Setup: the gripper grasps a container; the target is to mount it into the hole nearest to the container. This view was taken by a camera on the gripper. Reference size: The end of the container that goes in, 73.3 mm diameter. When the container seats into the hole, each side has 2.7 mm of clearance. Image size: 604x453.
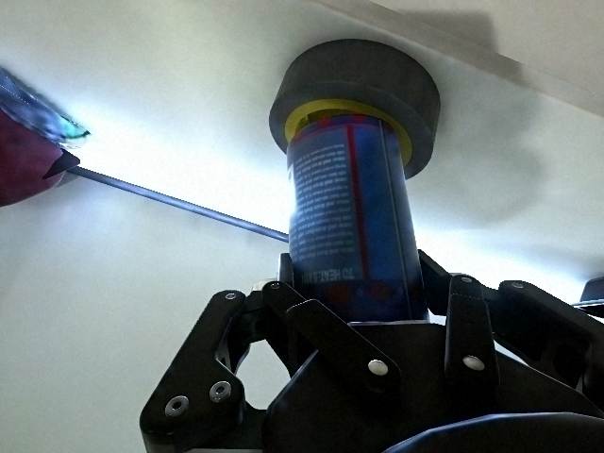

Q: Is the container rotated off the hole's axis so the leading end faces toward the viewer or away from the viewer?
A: Away
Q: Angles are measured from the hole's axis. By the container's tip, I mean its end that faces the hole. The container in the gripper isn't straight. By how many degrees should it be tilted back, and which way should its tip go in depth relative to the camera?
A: 2°, tip toward the camera
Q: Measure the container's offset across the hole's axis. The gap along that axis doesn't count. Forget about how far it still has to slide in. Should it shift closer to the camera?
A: No
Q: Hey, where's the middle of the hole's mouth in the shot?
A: (344, 147)
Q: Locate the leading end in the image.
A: (340, 150)
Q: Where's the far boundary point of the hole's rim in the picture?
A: (337, 172)
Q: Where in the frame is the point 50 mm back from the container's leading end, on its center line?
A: (347, 220)
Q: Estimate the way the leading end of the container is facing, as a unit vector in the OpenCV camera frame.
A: [-0.04, -0.95, 0.31]
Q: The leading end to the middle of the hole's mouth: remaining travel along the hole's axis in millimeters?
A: 15 mm
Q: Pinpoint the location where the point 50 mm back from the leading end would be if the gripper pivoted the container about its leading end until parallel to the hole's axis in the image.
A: (320, 218)
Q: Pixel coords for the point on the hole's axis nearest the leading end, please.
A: (339, 164)
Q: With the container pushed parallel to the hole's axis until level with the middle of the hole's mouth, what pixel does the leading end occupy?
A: (345, 133)
